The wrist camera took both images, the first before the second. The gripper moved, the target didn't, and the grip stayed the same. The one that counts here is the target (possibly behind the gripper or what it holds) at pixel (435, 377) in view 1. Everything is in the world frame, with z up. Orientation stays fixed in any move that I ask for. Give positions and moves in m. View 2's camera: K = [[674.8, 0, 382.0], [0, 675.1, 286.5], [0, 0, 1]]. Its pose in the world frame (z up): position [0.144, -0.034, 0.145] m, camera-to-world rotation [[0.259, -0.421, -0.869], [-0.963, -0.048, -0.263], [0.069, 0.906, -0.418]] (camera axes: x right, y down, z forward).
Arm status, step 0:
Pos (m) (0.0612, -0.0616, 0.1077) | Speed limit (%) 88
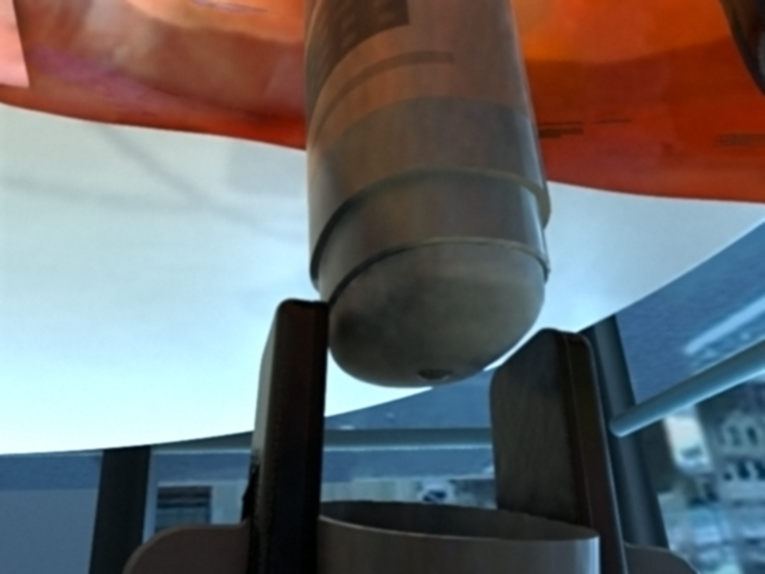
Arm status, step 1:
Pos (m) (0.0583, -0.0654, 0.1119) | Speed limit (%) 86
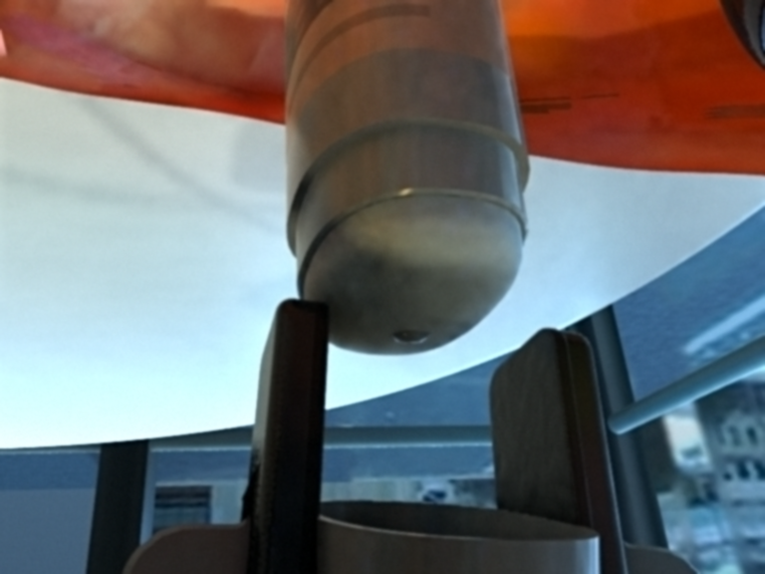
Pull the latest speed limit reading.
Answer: 86%
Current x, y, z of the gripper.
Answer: (0.0583, -0.0654, 0.1119)
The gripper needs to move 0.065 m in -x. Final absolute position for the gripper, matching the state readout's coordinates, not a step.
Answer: (-0.0067, -0.0654, 0.1119)
